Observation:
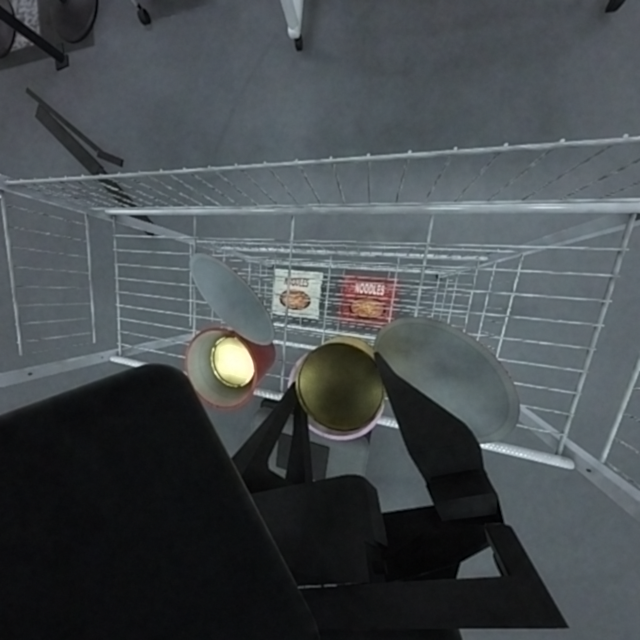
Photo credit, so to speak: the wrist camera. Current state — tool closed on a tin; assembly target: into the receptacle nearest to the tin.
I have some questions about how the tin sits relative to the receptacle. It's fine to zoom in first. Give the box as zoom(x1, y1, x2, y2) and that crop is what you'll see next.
zoom(240, 190, 490, 440)
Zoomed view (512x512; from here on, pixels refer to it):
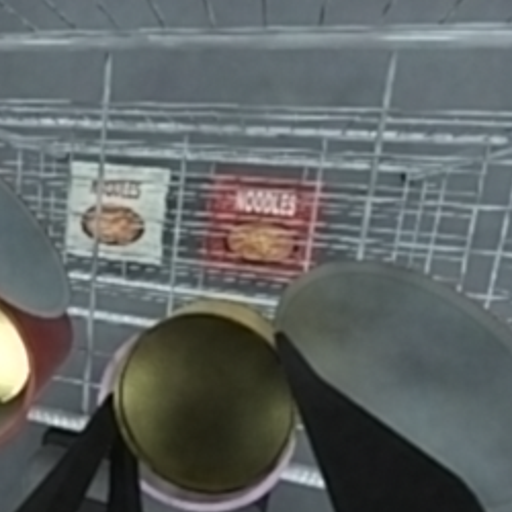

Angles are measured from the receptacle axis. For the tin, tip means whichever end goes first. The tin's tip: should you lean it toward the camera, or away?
toward

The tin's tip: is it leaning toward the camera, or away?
away

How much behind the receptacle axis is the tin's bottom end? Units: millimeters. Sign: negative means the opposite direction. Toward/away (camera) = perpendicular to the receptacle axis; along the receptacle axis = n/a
-30.9

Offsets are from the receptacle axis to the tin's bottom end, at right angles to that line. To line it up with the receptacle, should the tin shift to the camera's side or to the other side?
the other side

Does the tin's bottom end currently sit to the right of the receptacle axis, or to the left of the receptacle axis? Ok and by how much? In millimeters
3.2 mm right

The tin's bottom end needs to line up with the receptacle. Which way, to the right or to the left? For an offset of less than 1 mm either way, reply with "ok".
Left

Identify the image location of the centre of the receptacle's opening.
(191, 417)

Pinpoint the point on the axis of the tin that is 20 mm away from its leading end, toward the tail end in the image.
(209, 384)

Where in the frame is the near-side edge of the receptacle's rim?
(221, 333)

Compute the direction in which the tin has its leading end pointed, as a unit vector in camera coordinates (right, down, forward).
[0.25, -0.05, 0.97]

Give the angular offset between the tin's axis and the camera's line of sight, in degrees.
18

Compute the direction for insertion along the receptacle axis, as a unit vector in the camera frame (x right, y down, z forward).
[0.24, -0.12, 0.96]

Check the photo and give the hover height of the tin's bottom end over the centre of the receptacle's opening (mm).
10.5

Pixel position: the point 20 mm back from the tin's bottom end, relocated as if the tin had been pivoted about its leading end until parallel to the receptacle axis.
(210, 388)

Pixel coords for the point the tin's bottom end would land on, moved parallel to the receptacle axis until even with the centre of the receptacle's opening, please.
(219, 361)

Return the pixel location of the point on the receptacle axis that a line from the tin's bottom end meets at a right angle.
(187, 428)
